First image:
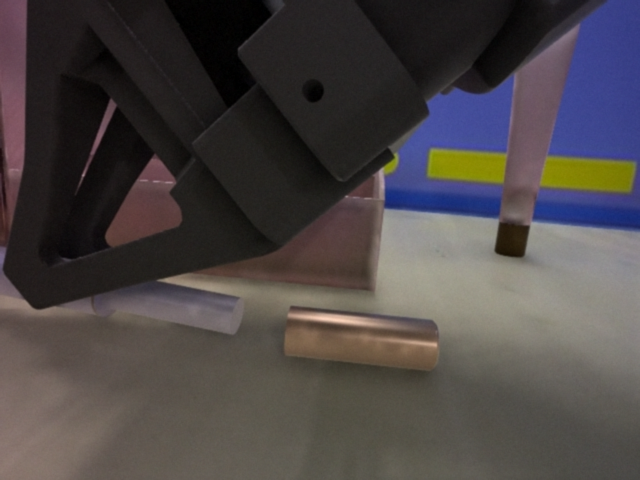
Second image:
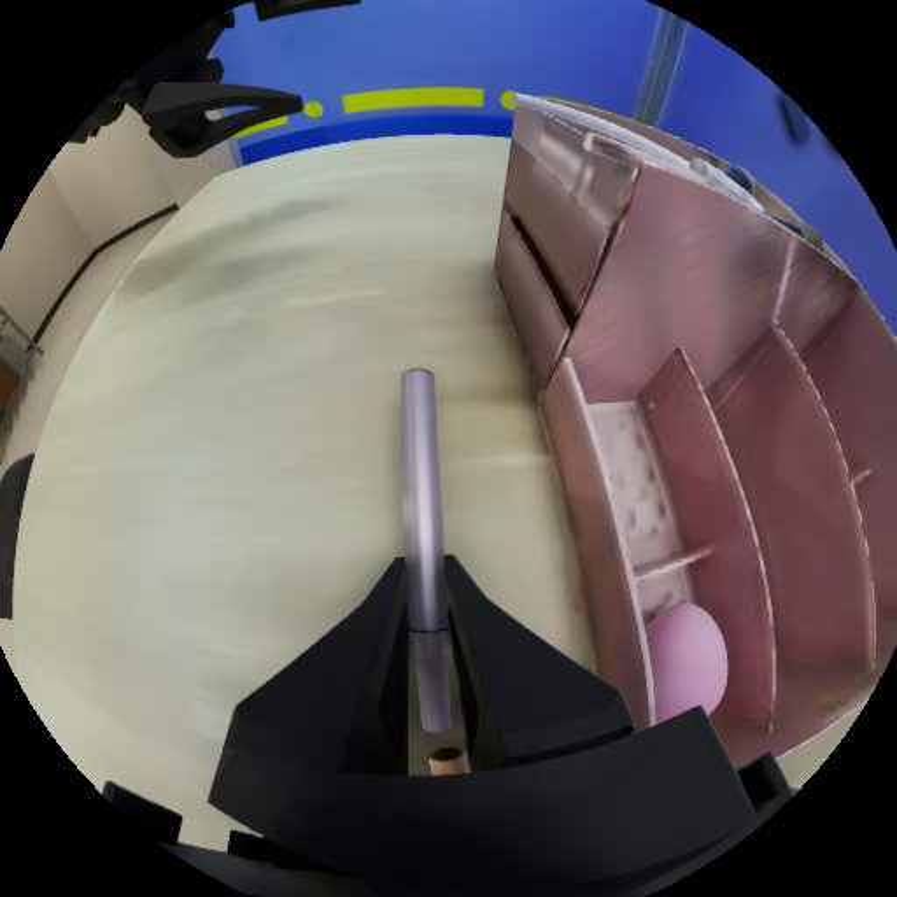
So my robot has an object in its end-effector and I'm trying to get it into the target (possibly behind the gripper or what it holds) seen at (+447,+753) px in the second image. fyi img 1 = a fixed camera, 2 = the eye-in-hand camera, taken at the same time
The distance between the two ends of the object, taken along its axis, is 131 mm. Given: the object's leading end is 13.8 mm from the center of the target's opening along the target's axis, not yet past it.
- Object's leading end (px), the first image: (237, 315)
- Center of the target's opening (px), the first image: (288, 330)
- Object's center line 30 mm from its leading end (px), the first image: (134, 295)
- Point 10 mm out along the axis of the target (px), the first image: (252, 326)
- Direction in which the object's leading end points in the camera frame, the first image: [0.98, 0.17, -0.12]
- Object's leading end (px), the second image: (436, 726)
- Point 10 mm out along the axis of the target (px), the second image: (443, 731)
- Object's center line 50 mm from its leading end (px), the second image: (426, 591)
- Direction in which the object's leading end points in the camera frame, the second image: [0.07, 0.94, -0.34]
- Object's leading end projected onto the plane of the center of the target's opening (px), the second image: (442, 758)
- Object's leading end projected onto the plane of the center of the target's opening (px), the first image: (288, 321)

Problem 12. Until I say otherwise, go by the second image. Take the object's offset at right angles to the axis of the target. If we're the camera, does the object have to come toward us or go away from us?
away from us

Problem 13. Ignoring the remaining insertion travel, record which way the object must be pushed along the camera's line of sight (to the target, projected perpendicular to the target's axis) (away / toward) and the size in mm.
Away, 3 mm

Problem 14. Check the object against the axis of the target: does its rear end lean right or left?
Right

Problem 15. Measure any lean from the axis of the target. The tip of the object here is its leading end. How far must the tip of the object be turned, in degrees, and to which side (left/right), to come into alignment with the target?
4 degrees, right

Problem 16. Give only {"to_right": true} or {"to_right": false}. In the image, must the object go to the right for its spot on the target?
{"to_right": true}

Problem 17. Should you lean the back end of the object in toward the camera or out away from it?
away

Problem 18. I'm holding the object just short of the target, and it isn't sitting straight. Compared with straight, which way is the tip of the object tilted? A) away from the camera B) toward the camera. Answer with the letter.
A
